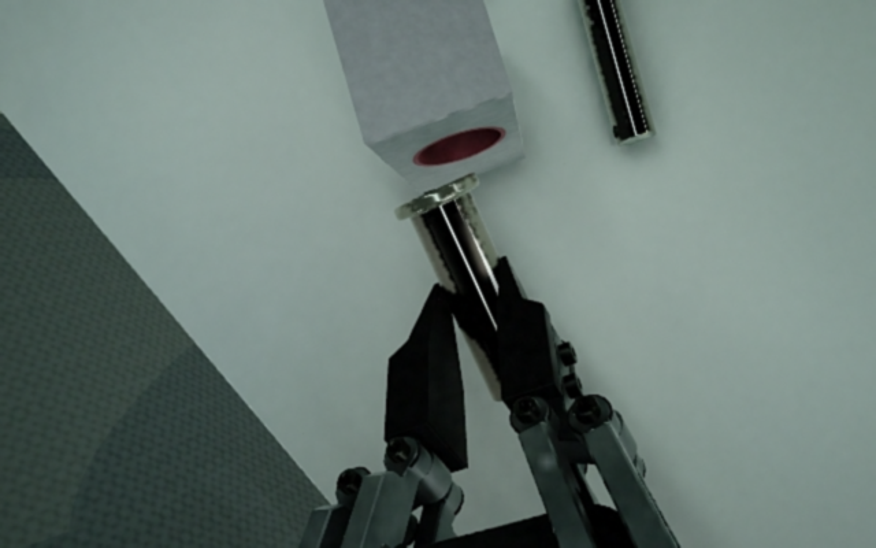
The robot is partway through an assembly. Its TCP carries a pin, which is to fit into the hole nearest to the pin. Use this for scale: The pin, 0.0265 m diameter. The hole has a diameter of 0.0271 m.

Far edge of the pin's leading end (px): (433, 190)
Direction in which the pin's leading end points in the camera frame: [-0.41, -0.90, -0.12]
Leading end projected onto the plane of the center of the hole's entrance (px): (420, 147)
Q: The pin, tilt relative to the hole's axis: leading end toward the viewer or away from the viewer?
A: Toward
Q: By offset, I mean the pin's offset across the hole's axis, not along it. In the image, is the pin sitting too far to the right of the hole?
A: No
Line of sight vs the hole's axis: 73.8°
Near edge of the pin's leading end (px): (433, 190)
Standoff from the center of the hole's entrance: 13.5 mm
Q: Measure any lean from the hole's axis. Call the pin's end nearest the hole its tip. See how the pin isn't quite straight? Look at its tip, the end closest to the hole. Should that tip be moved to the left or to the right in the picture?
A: Right
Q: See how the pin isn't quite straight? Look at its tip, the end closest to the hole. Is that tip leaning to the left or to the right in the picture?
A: Left
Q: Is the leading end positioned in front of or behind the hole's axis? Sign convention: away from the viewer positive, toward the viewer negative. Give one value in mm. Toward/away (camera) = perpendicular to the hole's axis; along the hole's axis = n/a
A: -12.2
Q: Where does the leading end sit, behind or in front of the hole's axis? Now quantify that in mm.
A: In front, 12.2 mm
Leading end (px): (433, 190)
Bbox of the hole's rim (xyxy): [417, 129, 500, 164]
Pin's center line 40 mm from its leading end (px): (488, 312)
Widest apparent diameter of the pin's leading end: 91 px
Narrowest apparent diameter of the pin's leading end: 1 px
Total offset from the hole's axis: 16.6 mm
